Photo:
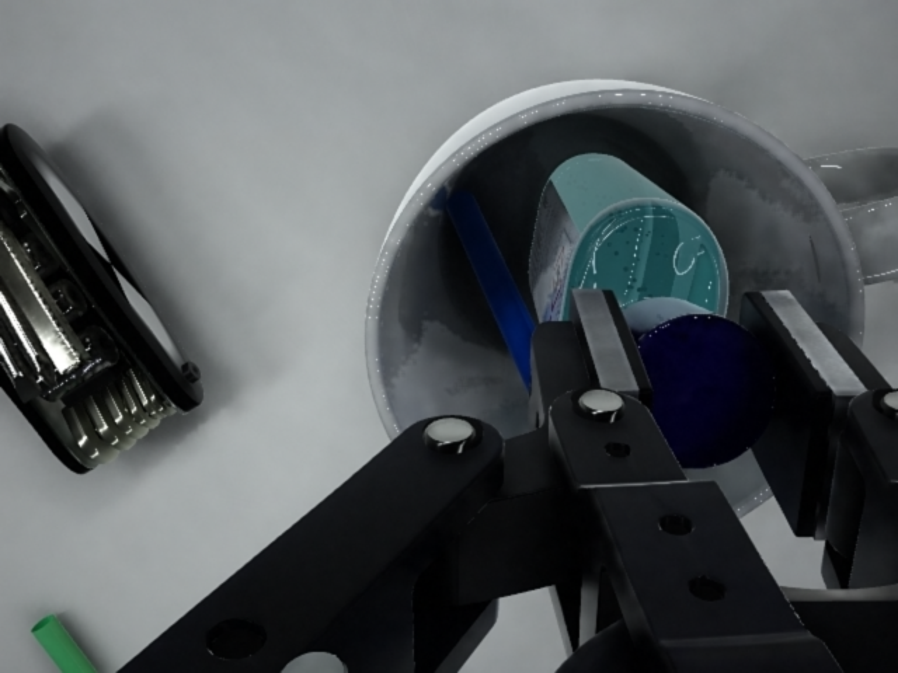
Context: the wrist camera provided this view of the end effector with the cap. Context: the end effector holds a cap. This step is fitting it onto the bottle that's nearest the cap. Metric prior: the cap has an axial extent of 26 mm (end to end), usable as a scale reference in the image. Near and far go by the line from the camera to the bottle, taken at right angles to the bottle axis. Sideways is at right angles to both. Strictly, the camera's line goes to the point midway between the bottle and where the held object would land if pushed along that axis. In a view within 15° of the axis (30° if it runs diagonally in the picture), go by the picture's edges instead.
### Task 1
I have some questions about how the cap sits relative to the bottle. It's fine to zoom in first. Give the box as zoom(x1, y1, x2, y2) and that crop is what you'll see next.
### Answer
zoom(510, 240, 790, 520)
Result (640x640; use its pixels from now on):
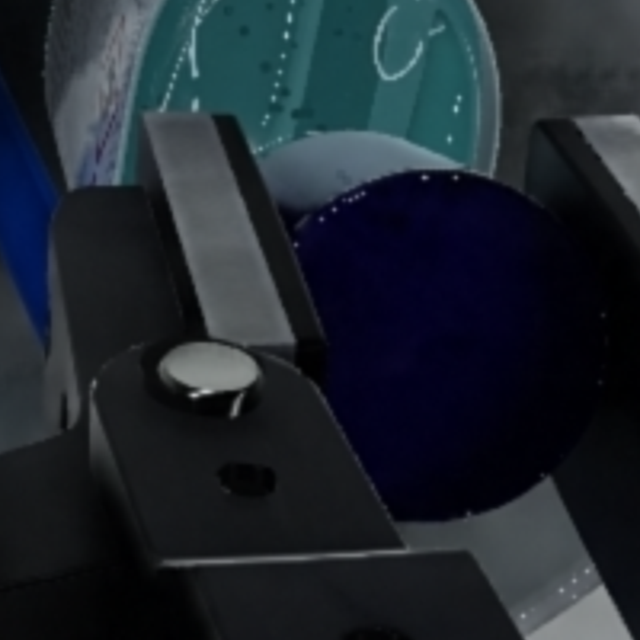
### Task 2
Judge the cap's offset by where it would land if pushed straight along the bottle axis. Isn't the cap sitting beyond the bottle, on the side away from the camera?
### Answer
No
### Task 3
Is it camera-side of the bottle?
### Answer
Yes.
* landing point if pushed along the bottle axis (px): (306, 213)
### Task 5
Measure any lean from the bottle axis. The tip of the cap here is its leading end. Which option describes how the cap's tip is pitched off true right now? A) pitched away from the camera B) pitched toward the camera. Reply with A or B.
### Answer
A
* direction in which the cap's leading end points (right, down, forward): [0.00, -0.14, 0.99]
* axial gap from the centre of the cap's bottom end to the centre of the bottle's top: 17.1 mm
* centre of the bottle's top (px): (316, 234)
